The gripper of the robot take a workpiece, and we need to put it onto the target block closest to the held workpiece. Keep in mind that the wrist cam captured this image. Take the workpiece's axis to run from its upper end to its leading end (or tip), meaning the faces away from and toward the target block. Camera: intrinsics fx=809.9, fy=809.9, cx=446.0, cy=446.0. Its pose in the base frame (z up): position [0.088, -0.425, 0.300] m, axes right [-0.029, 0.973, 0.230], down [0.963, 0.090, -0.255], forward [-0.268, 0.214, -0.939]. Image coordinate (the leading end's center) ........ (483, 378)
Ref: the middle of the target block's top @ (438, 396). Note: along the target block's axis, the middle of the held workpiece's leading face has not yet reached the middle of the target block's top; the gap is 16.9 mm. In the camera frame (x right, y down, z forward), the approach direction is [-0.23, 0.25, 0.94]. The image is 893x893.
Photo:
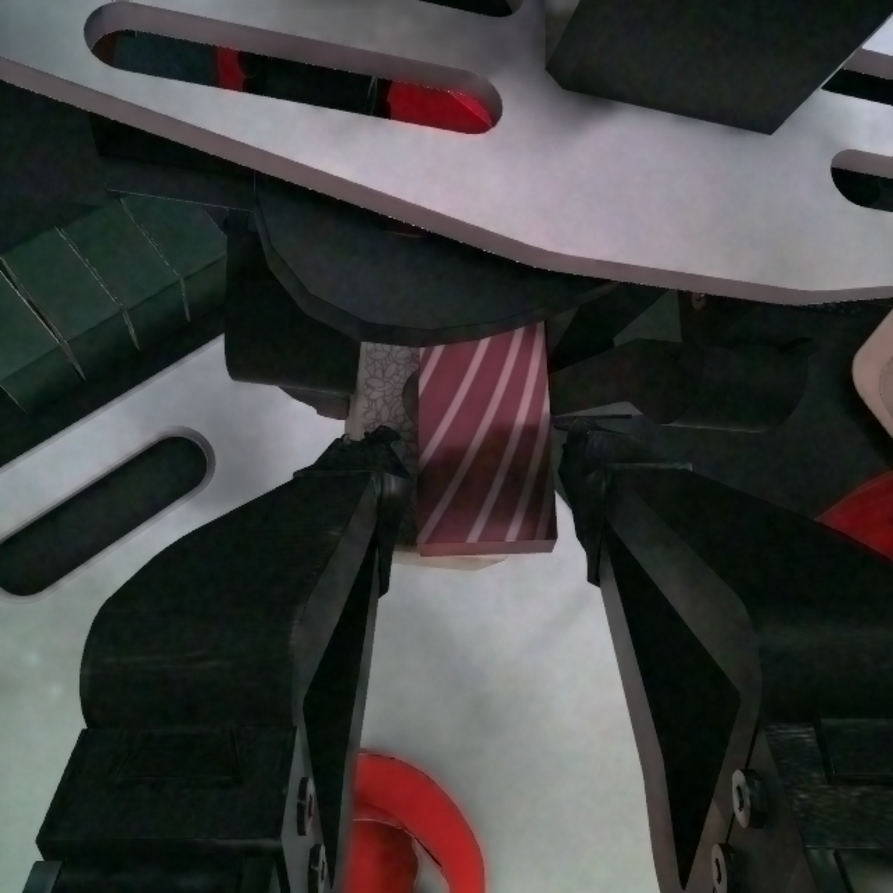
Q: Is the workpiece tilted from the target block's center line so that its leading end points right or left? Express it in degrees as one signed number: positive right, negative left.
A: 15.4

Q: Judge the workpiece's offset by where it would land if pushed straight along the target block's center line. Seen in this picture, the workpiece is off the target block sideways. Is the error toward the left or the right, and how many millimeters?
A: Toward the right, 6 mm

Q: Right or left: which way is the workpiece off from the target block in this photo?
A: It's off to the right.

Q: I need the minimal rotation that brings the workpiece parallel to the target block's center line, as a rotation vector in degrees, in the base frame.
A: [-16, 8, 0]

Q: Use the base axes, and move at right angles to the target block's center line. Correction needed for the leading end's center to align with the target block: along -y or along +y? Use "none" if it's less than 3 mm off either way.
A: -y

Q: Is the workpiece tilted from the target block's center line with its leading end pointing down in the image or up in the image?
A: down

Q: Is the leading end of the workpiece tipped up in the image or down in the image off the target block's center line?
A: down

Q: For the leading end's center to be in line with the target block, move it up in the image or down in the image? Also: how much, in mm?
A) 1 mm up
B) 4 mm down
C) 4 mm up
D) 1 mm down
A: A

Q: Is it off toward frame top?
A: No

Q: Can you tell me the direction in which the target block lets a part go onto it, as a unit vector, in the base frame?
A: [0.00, 0.00, -1.00]

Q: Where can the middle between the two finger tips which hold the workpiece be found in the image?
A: (484, 441)

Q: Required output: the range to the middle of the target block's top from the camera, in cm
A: 18.1 cm

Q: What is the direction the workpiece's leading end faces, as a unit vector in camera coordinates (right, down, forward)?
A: [0.04, 0.40, 0.92]

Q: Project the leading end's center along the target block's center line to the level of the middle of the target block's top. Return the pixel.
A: (462, 403)

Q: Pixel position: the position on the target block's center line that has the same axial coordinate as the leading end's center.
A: (456, 370)
